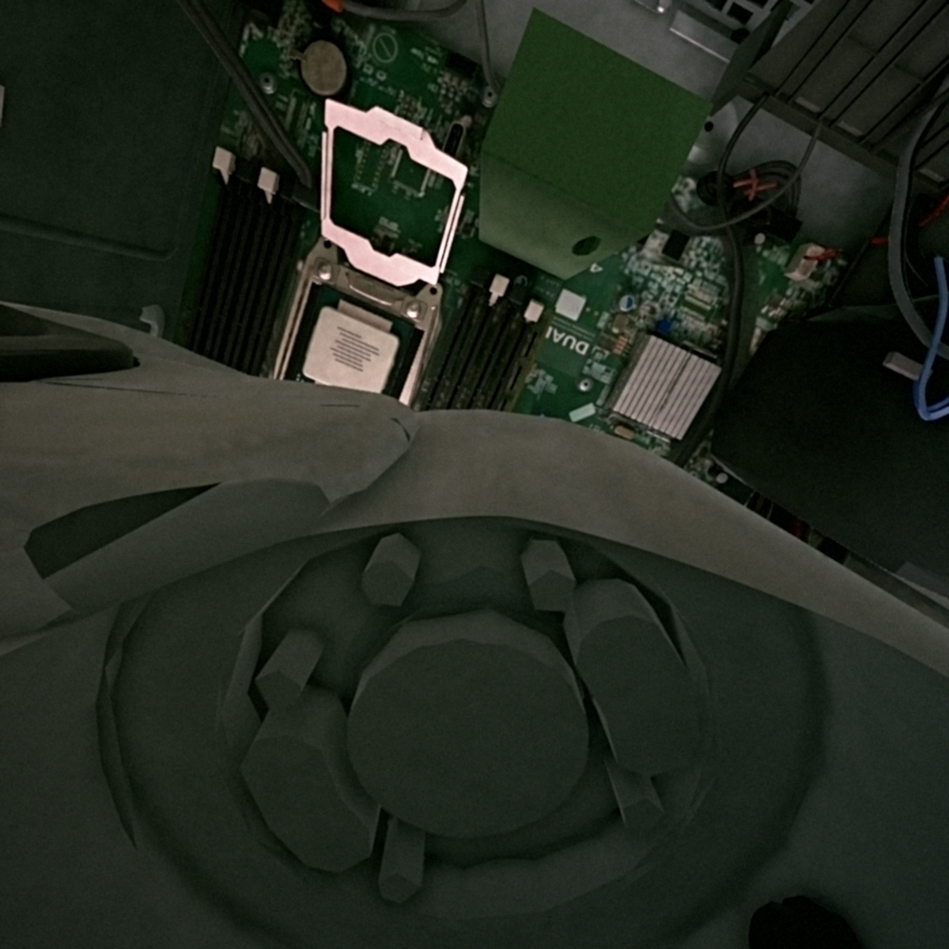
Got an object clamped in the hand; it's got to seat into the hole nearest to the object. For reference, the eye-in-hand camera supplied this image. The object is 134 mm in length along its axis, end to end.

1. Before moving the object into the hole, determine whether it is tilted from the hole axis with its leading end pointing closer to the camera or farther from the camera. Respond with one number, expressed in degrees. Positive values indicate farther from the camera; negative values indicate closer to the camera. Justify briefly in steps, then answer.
If it were straight, the object would be seen about 85° from end-on
It's seen about 80° from end-on
Its back end leans 85 - 80 = 5° closer to the camera, so its leading end points farther from the camera
Final answer: 5
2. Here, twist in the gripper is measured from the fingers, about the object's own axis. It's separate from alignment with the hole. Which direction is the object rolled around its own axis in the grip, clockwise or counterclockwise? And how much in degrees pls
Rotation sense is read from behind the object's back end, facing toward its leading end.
1 degree clockwise
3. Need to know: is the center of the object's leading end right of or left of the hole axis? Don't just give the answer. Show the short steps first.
Leading end at (547, 311), hole at (585, 246)
Gap along the axis ≈ 23.4 mm
Pushed straight in, it lands at (577, 245)
Its miss has a component of 7.8 px left
Scale that way ≈ 2.92 px/mm
Offset = 7.8 / 2.92 = 2.7 mm
Final answer: left
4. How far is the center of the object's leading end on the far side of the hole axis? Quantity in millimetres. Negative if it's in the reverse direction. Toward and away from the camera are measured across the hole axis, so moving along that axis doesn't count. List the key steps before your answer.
Leading end at (547, 311), hole at (585, 246)
Gap along the axis ≈ 23.4 mm
Pushed straight in, it lands at (577, 245)
Its miss has a component of 1.9 px farther from the camera
Scale that way ≈ 0.69 px/mm
Offset = 1.9 / 0.69 = 2.8 mm
Final answer: 2.8
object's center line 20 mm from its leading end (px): (524, 363)
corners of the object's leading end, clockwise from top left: (539, 315), (554, 305), (557, 306), (542, 316)
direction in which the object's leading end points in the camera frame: [0.40, -0.90, -0.18]
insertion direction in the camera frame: [0.39, -0.88, -0.27]
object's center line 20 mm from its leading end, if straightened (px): (524, 363)
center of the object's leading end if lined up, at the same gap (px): (555, 313)
